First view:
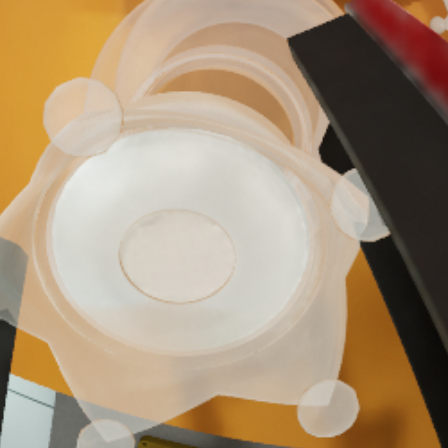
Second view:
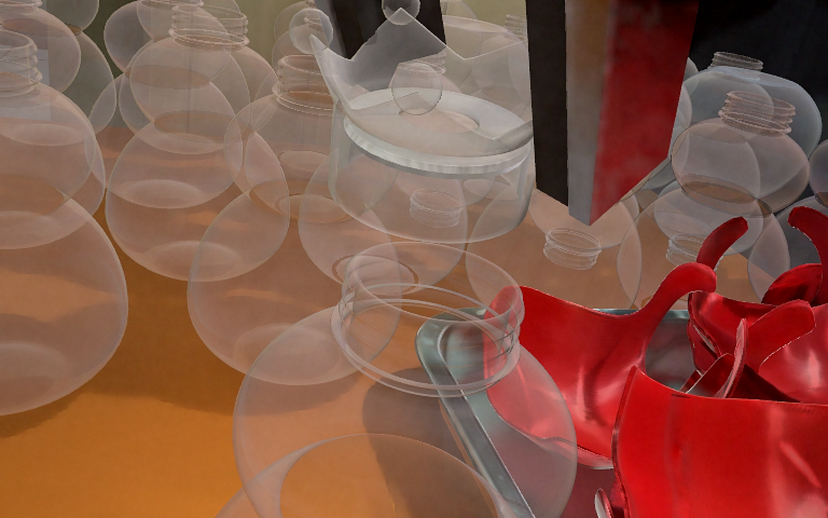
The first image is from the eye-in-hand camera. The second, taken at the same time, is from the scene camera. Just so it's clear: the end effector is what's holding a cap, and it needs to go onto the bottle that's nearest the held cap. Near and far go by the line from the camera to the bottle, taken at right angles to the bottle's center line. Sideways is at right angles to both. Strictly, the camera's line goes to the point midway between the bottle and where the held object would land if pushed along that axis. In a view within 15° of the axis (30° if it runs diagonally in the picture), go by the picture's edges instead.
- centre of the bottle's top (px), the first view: (208, 156)
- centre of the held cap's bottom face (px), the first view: (185, 212)
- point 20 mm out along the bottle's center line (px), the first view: (191, 187)
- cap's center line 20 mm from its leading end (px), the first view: (172, 281)
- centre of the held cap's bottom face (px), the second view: (428, 190)
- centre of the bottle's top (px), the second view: (435, 278)
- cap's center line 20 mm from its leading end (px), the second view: (443, 91)
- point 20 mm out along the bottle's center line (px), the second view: (453, 186)
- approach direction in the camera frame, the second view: [-0.17, 0.89, 0.42]
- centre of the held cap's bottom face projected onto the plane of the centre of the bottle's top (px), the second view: (412, 276)
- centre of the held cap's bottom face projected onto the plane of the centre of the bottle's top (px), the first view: (201, 179)
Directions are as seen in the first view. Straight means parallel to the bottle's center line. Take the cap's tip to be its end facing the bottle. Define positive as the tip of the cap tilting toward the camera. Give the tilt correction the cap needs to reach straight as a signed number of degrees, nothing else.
-2
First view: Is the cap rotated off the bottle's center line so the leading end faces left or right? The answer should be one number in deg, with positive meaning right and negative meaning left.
-8
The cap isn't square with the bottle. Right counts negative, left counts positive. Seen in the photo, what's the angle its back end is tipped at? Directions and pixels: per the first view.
-8°
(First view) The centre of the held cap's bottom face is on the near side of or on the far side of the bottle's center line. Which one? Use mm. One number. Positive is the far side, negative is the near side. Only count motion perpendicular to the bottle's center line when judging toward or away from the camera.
5
